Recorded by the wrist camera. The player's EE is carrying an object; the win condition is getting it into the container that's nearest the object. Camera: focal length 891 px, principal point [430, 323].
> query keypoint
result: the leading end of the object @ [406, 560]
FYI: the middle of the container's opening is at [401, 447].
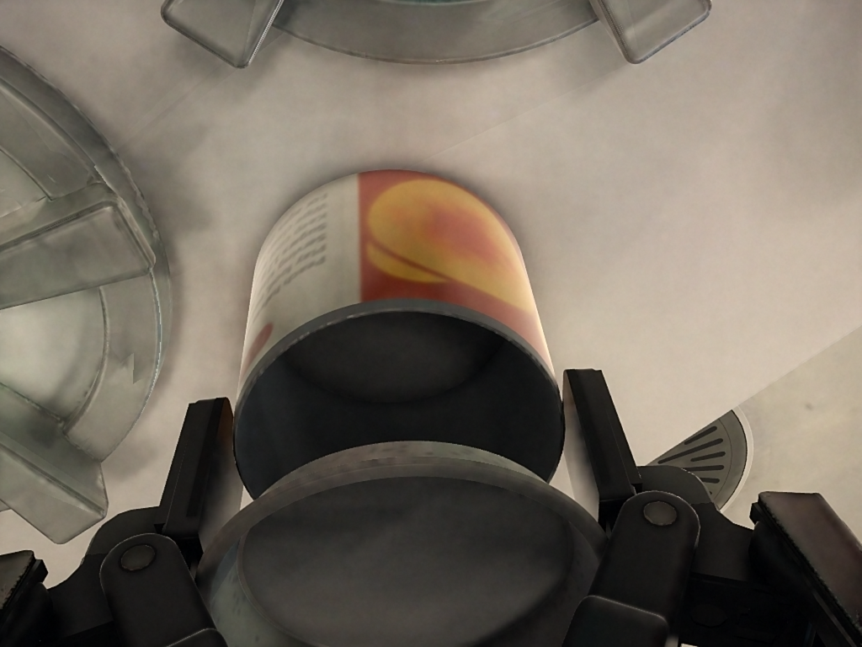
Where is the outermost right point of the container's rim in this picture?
[561, 436]
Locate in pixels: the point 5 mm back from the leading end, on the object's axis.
[407, 586]
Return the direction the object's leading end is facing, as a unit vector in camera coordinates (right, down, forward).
[-0.05, -0.62, 0.78]
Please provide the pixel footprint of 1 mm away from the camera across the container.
4.0
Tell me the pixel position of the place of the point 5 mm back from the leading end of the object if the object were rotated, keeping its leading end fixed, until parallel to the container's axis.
[408, 584]
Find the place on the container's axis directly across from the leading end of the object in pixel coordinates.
[408, 555]
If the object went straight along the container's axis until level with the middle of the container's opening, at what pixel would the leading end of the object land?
[399, 452]
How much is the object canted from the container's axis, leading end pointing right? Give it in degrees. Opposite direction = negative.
1.1
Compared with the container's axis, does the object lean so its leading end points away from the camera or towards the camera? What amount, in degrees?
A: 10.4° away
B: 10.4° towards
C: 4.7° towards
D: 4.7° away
C
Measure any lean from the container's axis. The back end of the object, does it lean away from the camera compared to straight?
Yes
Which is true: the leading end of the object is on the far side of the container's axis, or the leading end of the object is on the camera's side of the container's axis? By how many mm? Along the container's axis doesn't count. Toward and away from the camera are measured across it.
far side, 1.2 mm
